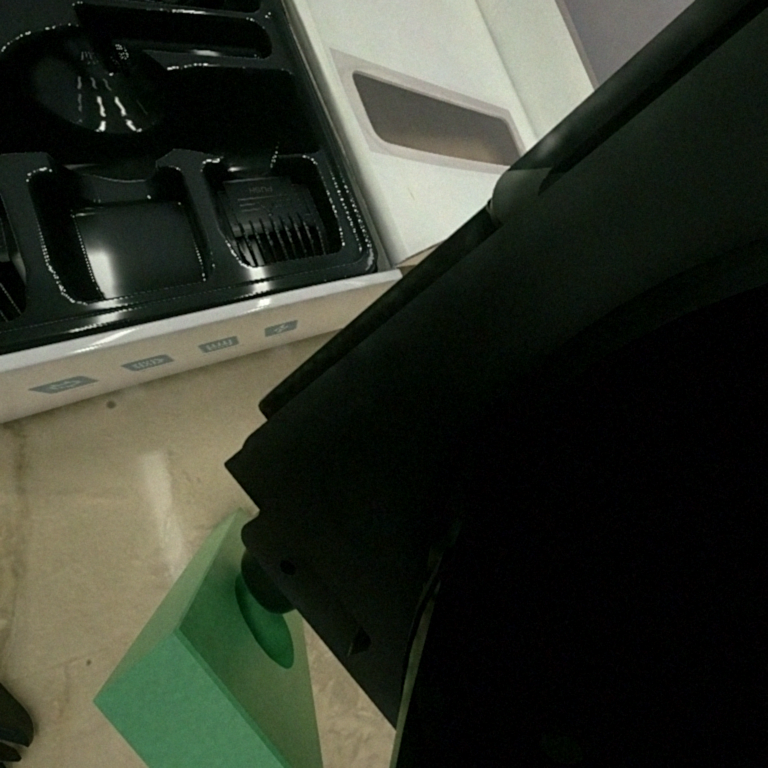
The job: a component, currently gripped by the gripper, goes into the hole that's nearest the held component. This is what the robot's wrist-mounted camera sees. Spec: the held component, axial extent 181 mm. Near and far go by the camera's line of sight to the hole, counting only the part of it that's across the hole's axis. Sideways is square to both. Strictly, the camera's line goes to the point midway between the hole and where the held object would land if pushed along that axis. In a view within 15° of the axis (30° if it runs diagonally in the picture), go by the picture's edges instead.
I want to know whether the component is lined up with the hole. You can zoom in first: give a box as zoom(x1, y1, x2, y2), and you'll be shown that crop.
zoom(110, 470, 390, 750)
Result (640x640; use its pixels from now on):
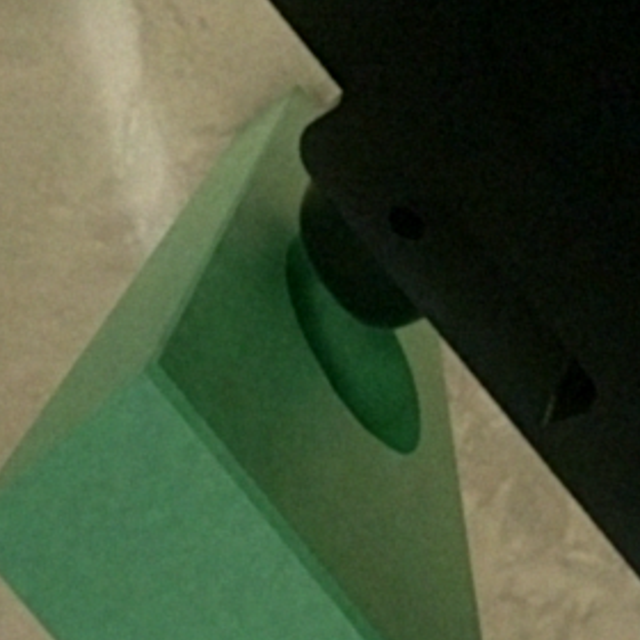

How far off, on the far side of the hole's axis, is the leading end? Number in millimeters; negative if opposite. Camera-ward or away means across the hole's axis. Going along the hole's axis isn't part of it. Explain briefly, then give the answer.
Leading end at [334, 266], hole at [354, 333]
Gap along the axis ≈ 2.1 mm
Pushed straight in, it lands at [322, 277]
Its miss has a component of 1.6 px away from the camera
Scale that way ≈ 2.33 px/mm
Offset = 1.6 / 2.33 = 0.7 mm
Answer: 0.7

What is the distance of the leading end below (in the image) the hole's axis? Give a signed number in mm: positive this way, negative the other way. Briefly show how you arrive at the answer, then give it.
Leading end at [334, 266], hole at [354, 333]
Gap along the axis ≈ 2.1 mm
Pushed straight in, it lands at [322, 277]
Its miss has a component of 63.7 px up in the image
Scale that way ≈ 7.25 px/mm
Offset = 63.7 / 7.25 = 8.8 mm
Answer: -8.8

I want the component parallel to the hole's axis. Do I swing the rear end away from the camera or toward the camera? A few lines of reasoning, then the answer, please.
If it were straight, the component would be seen about 75° from end-on
It's seen about 70° from end-on
Its rear end leans 75 - 70 = 5° toward the camera, so its leading end points away from the camera
Answer: away
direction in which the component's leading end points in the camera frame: [-0.76, 0.59, -0.28]
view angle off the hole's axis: 74 degrees
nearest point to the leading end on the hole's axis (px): [367, 320]
